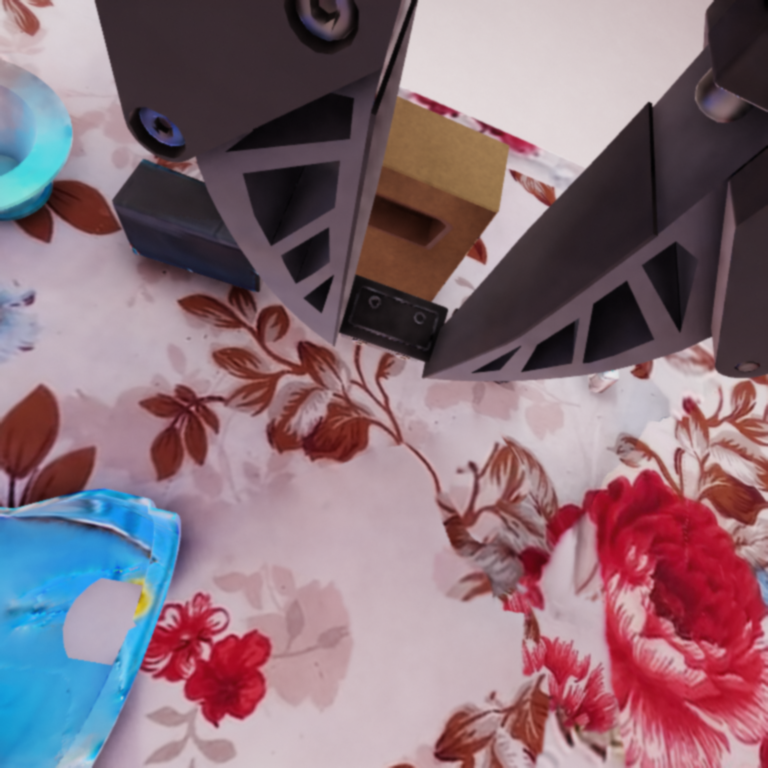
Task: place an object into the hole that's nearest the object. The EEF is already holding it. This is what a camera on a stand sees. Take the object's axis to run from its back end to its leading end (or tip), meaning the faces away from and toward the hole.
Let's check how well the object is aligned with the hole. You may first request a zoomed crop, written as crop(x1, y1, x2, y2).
crop(270, 160, 530, 420)
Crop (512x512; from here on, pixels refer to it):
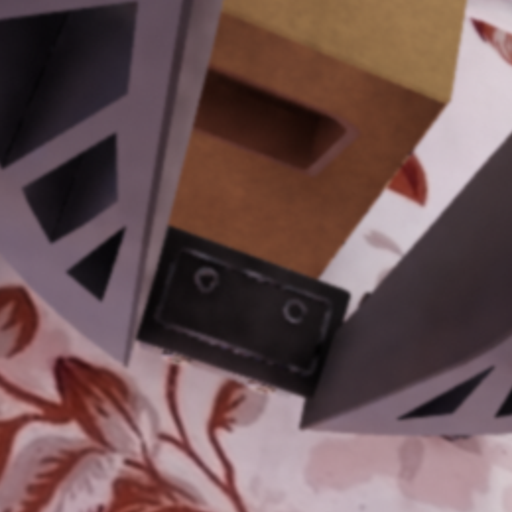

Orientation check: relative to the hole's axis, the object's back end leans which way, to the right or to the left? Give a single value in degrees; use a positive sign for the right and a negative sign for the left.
-2

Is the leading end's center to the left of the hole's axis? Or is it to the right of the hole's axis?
Right

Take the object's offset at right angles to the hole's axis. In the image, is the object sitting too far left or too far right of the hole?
Right

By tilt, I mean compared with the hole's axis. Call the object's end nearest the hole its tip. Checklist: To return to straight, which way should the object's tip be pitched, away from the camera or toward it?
The tip should be pitched 15° away from the camera.

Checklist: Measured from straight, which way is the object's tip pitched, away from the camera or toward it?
The tip is pitched 15° toward the camera.

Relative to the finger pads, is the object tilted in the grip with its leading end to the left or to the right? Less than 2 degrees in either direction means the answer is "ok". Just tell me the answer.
ok

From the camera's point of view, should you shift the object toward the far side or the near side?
The near side
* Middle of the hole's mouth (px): (245, 116)
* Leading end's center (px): (252, 267)
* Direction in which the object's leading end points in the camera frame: [0.28, -0.95, 0.15]
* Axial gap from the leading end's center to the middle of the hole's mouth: 20.3 mm
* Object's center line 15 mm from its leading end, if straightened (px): (228, 363)
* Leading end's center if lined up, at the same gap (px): (212, 234)
